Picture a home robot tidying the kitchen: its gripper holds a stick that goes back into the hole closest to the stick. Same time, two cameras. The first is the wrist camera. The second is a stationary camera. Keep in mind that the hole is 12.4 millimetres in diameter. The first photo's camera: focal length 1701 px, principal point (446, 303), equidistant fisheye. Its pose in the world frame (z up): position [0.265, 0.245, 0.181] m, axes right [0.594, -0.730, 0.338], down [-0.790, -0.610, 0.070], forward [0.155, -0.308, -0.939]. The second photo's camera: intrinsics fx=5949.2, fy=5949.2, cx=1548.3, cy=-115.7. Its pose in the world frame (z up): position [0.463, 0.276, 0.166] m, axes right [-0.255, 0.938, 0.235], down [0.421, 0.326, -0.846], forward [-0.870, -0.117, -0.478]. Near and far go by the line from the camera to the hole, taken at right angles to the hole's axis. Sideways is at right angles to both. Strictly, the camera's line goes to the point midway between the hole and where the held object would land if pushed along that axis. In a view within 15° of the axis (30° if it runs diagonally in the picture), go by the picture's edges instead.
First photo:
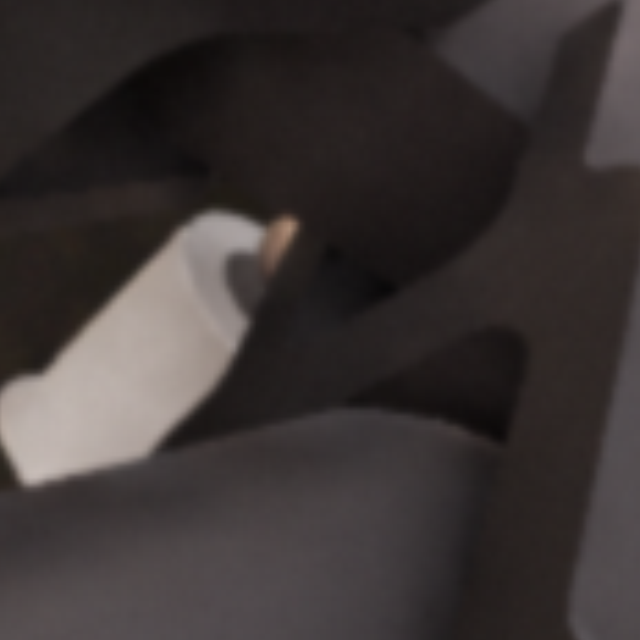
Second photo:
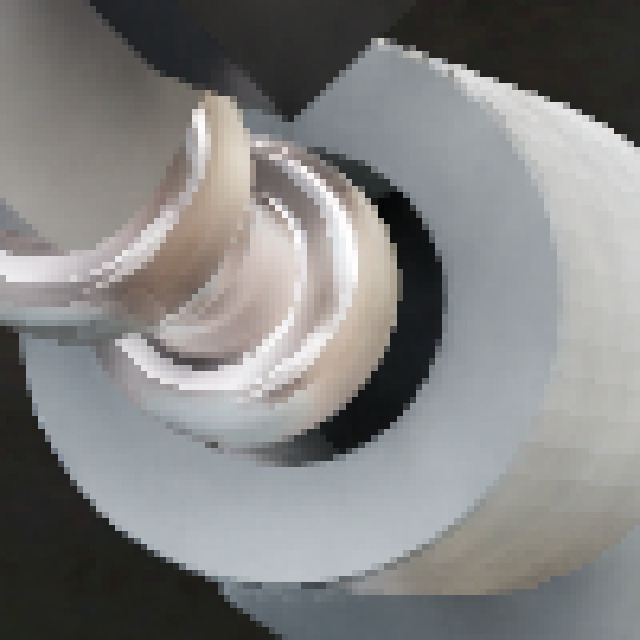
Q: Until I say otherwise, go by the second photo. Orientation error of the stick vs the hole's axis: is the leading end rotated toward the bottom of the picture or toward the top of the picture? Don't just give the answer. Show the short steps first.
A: Leading end at (265, 307)
10 mm back along its center line: (171, 243)
If it were straight, that would be at (185, 292)
The difference has a component of 45.3 px toward the top of the picture
At about 27.24 px/mm, that's 45.3 / 27.24 = 1.7 mm
Its rear end leans asin(1.7 / 10) = 10° that way, so its leading end points toward the bottom of the picture
So: down
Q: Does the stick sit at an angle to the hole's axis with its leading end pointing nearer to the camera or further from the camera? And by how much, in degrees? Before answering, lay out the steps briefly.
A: Leading end at (265, 307)
10 mm back along its center line: (171, 243)
If it were straight, that would be at (185, 292)
The difference has a component of 25.2 px further from the camera
At about 26.36 px/mm, that's 25.2 / 26.36 = 1.0 mm
Its rear end leans asin(1.0 / 10) = 6° that way, so its leading end points nearer to the camera
So: 6° nearer
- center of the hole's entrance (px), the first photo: (276, 303)
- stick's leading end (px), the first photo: (294, 287)
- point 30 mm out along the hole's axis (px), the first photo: (503, 85)
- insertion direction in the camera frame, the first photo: [-0.68, 0.61, 0.40]
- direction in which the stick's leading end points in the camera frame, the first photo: [-0.75, 0.46, 0.48]
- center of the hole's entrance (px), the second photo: (289, 306)
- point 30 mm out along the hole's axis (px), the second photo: (34, 257)
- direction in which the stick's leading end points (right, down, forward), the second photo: [0.14, 0.30, 0.94]
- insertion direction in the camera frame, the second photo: [0.08, 0.13, 0.99]
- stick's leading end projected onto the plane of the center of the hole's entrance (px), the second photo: (282, 310)
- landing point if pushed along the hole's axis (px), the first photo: (278, 303)
